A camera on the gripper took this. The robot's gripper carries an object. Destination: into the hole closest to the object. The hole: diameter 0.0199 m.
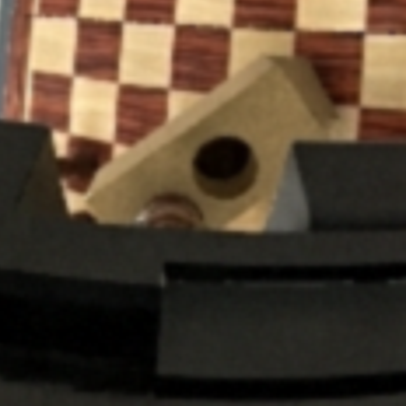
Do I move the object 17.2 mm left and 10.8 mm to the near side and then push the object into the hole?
Not yet. That move goes the wrong way. Move the object 17.2 mm right and 10.8 mm to the near side. Then guide it straight in.
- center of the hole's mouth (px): (225, 168)
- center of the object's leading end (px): (171, 221)
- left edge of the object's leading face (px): (138, 224)
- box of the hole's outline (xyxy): [191, 136, 258, 199]
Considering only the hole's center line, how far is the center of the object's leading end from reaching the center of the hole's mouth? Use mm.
Can't tell exactly at this size: roughly 4 to 25 mm. A closer look would settle it.
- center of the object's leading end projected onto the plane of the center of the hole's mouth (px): (171, 208)
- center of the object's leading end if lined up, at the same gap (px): (228, 179)
